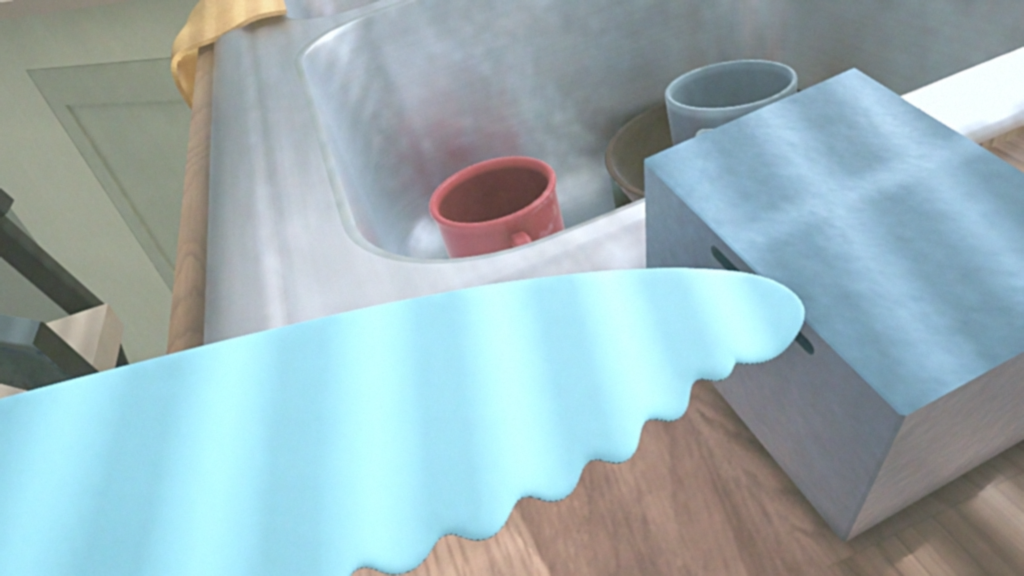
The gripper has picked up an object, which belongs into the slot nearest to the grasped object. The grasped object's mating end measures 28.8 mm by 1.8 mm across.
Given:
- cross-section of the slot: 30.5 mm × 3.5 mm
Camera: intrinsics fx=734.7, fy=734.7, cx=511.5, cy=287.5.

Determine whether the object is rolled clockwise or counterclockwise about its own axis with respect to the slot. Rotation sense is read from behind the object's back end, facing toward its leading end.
Clockwise

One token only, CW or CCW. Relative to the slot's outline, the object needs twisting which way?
CCW

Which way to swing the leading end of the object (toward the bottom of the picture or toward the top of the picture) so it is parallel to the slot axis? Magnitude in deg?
10.4 degrees up

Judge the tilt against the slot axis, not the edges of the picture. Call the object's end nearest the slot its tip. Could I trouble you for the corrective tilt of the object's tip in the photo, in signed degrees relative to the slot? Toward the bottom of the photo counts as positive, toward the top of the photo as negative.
-10.4°

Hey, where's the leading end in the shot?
(797, 298)

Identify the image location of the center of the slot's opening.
(758, 296)

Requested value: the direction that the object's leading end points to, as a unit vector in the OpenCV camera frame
[0.93, -0.19, 0.32]

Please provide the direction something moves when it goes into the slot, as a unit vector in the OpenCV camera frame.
[0.90, -0.41, 0.18]

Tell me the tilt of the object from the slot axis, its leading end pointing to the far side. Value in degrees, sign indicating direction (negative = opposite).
10.8

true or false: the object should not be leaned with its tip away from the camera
true

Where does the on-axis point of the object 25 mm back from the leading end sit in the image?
(666, 330)

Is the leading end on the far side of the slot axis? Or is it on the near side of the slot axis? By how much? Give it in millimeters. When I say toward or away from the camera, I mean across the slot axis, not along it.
18 mm to the near side

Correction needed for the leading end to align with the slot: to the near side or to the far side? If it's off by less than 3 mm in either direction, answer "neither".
Far side

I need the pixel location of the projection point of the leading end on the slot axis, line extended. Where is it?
(744, 303)

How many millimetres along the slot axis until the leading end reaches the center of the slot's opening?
3 mm

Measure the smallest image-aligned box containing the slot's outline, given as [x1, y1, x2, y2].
[710, 247, 814, 352]

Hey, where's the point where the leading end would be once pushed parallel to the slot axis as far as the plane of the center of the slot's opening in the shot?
(814, 290)
